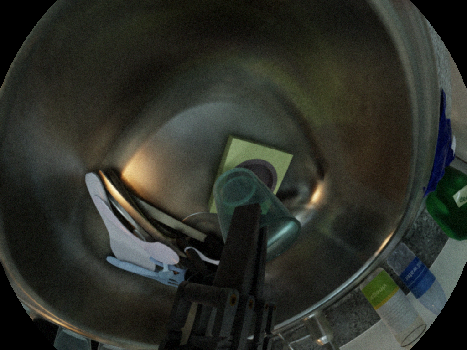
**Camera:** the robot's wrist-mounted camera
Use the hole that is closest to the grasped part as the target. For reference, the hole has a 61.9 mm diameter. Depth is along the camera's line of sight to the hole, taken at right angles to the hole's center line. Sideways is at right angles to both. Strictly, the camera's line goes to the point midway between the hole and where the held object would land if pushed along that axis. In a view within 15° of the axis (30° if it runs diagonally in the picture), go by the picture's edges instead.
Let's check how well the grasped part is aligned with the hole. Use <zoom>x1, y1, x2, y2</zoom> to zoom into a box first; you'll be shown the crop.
<zoom>110, 110, 270, 270</zoom>
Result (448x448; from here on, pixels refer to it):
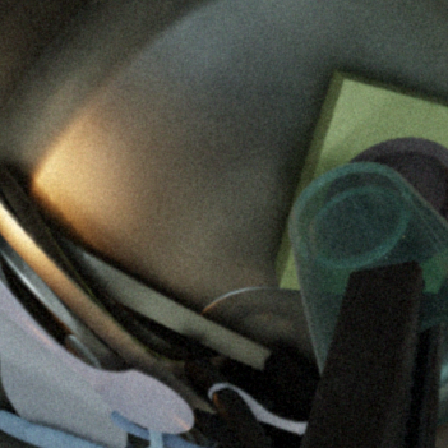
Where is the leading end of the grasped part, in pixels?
(351, 215)
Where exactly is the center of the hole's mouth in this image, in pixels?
(398, 210)
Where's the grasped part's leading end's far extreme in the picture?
(375, 252)
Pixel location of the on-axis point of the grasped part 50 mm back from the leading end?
(392, 294)
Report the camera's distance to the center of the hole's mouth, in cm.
22.9 cm
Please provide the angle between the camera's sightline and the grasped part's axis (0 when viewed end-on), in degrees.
42°
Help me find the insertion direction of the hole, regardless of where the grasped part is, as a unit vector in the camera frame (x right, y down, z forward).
[-0.25, -0.44, 0.86]
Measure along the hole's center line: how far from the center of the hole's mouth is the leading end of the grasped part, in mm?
5.9 mm
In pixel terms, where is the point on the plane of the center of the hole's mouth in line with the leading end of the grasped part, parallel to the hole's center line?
(347, 209)
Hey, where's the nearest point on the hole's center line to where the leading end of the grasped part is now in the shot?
(402, 216)
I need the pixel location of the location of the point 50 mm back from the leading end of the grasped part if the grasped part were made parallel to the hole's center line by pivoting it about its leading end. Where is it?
(386, 284)
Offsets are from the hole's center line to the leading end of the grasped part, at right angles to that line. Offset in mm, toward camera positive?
15.7 mm
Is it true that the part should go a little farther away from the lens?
Yes
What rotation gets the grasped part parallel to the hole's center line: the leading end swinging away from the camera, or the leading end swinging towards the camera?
Away
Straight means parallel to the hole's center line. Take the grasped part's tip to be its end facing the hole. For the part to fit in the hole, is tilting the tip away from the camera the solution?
Yes
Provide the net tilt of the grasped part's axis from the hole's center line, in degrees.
8°
